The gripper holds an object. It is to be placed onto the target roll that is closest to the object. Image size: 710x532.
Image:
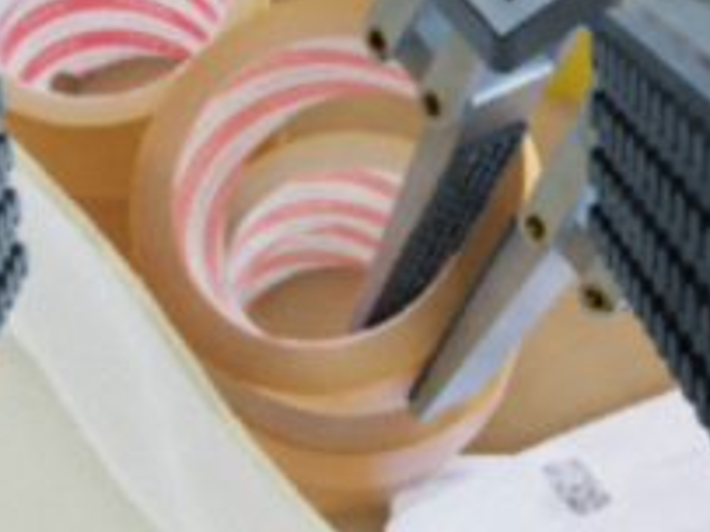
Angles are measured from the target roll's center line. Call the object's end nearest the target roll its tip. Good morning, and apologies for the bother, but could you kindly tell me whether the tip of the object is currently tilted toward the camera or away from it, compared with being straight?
Away
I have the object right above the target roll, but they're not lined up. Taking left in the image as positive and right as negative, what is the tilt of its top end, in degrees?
15°
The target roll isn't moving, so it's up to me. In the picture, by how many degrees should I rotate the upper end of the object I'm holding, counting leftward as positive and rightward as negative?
-15°
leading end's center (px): (355, 228)
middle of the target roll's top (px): (350, 287)
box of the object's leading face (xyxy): [180, 46, 546, 415]
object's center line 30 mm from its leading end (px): (325, 196)
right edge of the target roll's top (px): (528, 286)
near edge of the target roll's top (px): (349, 456)
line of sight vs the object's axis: 21°
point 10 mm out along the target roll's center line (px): (350, 273)
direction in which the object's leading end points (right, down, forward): [0.32, 0.10, 0.94]
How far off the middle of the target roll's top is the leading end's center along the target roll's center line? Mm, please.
Can't tell exactly from this far: roughly 11 to 56 mm. A closer look would settle it.
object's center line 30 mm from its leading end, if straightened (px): (356, 175)
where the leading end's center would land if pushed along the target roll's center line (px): (355, 286)
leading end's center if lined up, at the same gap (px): (350, 228)
